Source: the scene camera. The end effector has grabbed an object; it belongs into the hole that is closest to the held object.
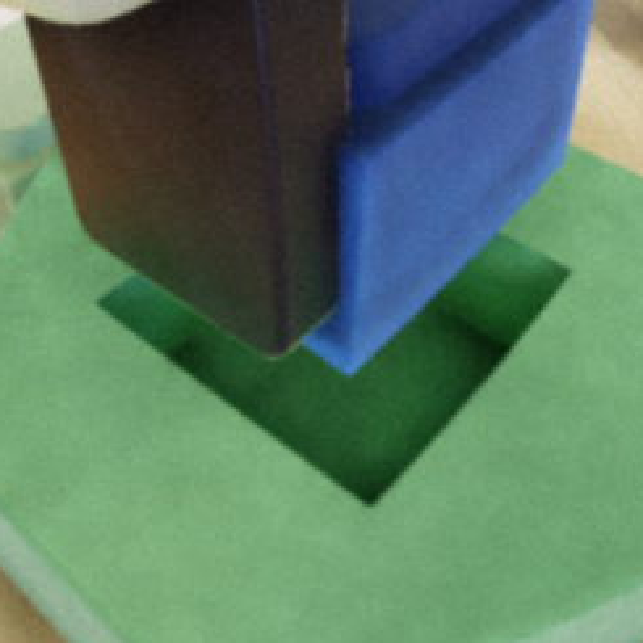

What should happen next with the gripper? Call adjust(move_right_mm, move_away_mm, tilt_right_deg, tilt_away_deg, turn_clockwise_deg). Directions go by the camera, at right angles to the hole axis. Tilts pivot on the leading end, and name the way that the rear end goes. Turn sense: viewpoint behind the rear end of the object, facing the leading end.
adjust(1.9, -3.7, 0, 2, -2)
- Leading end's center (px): (326, 173)
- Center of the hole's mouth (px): (341, 289)
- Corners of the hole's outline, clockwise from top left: (93, 302), (316, 142), (573, 270), (369, 508)
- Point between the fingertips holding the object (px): (354, 151)
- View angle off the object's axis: 51°
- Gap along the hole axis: 10.7 mm
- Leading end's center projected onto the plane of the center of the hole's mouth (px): (323, 261)
